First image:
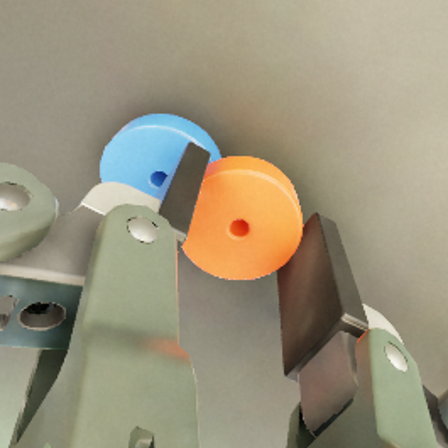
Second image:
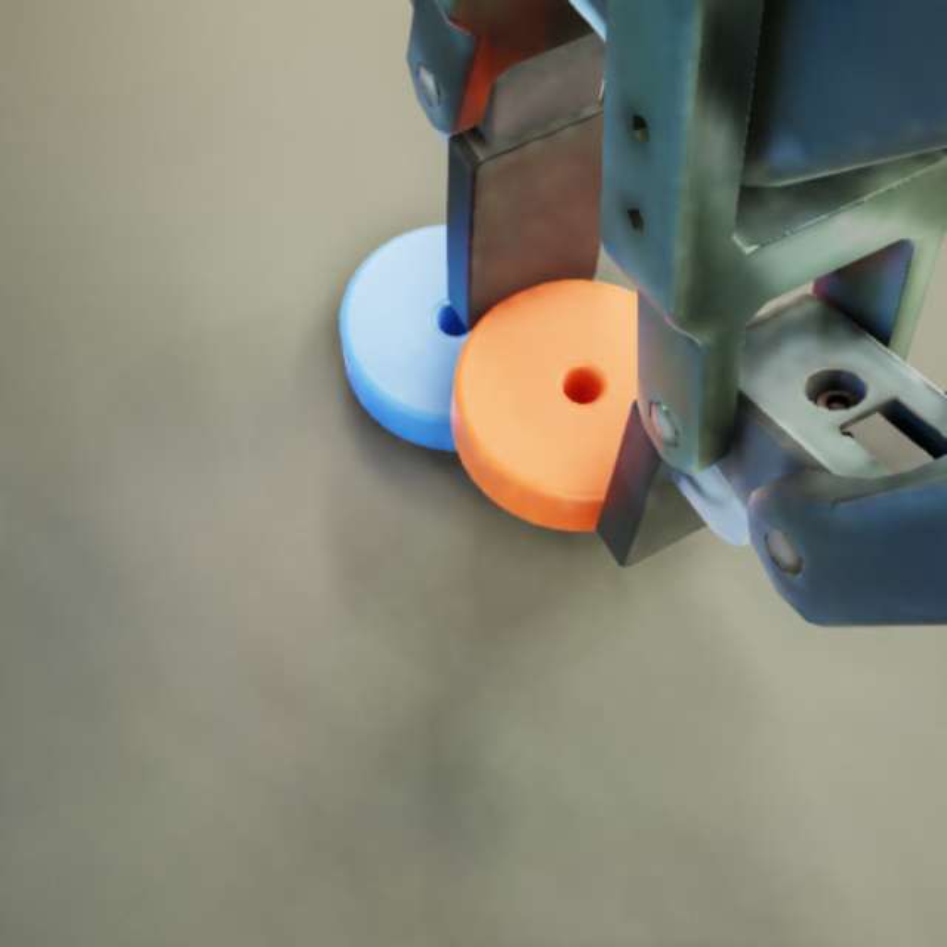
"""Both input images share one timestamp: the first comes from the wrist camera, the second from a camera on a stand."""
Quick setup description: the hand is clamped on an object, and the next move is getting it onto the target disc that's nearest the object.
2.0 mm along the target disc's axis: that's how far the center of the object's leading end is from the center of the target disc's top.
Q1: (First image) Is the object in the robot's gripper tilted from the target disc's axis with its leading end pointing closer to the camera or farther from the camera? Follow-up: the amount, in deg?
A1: Farther, 3°
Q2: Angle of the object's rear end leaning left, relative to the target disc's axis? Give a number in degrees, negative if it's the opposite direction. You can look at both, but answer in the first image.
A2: -1
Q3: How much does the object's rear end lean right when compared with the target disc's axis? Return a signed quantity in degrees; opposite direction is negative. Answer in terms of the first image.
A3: 1
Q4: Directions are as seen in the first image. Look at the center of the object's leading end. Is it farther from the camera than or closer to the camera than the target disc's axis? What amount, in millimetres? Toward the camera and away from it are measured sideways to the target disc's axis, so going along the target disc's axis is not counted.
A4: Farther, 1.4 mm
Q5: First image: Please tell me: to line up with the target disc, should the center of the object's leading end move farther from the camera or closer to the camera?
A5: Closer
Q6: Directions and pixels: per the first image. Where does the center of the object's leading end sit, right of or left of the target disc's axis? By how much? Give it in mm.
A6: Right, 24.8 mm
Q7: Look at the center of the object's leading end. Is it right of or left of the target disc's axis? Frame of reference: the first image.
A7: Right
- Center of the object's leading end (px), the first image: (240, 209)
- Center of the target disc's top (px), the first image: (159, 180)
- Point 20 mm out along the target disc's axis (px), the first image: (139, 222)
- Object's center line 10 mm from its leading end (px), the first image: (239, 229)
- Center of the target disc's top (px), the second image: (455, 318)
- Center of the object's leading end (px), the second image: (572, 422)
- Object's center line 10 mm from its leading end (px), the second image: (581, 385)
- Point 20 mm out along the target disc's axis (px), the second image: (454, 238)
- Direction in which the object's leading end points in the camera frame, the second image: [-0.06, 0.46, 0.89]
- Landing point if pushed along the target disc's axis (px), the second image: (570, 428)
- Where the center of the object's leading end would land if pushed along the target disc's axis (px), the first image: (240, 205)
